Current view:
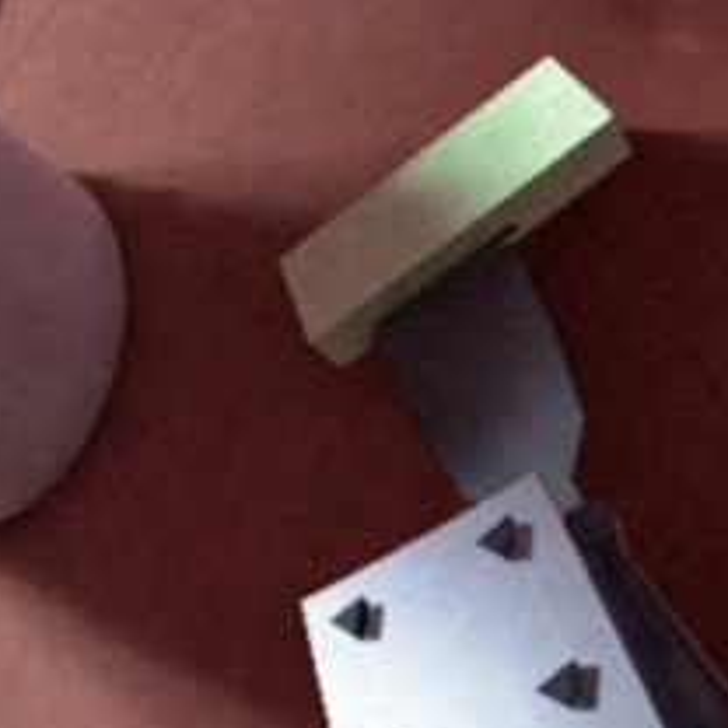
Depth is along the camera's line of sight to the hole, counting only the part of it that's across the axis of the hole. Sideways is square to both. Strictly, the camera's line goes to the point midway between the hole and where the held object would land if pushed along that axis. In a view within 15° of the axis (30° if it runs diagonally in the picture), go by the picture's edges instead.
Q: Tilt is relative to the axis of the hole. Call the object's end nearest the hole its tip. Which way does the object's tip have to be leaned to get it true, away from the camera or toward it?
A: Toward
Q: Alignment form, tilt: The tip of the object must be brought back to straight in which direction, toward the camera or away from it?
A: The tip must be brought back 5.4° toward the camera.
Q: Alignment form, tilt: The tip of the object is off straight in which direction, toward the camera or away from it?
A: The tip is off straight by 5.4° away from the camera.
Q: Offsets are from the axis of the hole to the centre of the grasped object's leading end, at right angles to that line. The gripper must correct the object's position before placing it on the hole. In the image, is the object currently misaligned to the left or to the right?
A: To the left
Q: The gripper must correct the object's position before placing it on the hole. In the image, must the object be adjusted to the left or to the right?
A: To the right
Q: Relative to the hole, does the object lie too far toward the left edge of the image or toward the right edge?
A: It lies too far toward the left edge.
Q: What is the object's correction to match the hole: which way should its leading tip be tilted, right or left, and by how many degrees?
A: Left, 1.6 degrees
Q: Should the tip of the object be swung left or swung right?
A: It should be swung left.
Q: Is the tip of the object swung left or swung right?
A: It's swung right.
